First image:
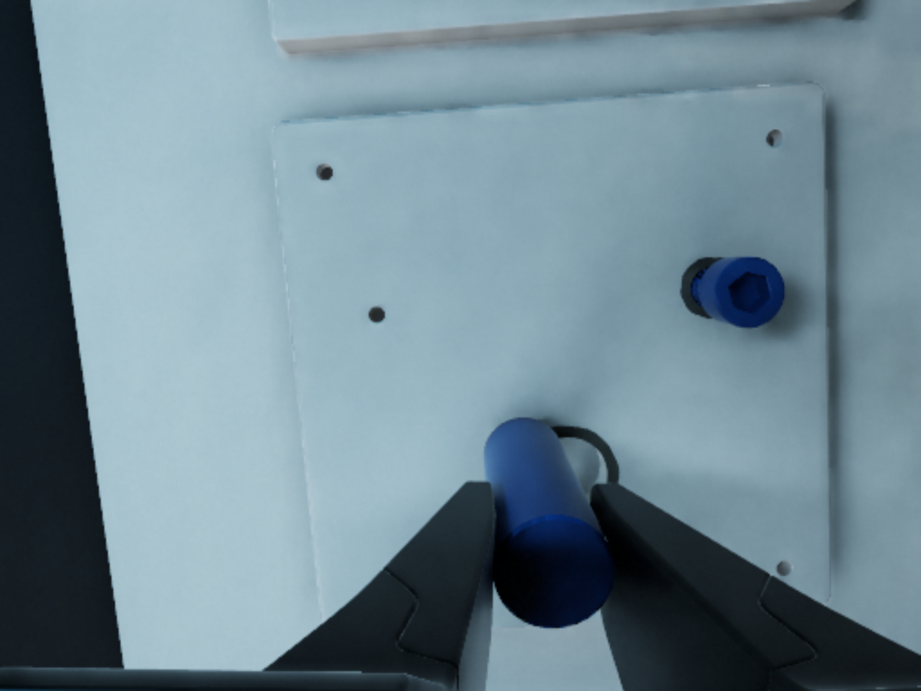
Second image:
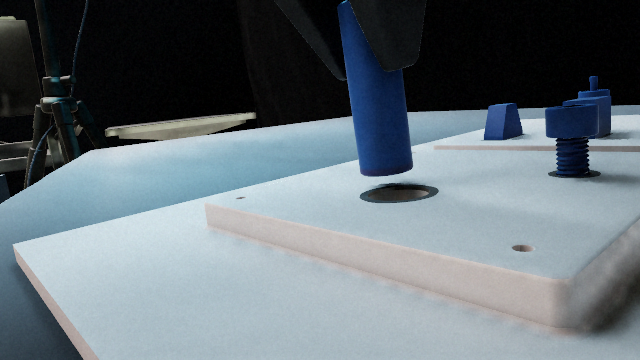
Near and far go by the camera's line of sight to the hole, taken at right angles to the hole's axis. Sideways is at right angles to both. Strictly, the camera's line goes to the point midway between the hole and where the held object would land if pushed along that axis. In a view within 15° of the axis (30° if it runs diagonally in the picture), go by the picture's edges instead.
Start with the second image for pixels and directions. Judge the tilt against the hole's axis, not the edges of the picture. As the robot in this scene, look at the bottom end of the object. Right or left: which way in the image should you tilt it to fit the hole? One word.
left

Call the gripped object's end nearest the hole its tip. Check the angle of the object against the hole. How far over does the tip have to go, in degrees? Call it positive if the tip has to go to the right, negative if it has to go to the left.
-2°

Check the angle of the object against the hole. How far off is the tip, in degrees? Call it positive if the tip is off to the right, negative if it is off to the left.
+2°

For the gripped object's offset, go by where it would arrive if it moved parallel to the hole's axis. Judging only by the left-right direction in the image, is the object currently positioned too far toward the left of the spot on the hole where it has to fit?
Yes

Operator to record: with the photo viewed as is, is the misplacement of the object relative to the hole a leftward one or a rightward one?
Leftward

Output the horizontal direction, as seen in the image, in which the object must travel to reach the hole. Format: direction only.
right

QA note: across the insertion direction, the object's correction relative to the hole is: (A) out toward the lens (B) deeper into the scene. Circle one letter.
A

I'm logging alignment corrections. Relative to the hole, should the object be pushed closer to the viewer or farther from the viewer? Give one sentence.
It should be pushed closer to the viewer.

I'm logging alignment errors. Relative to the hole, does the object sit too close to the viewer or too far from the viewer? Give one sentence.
It sits too far from the viewer.
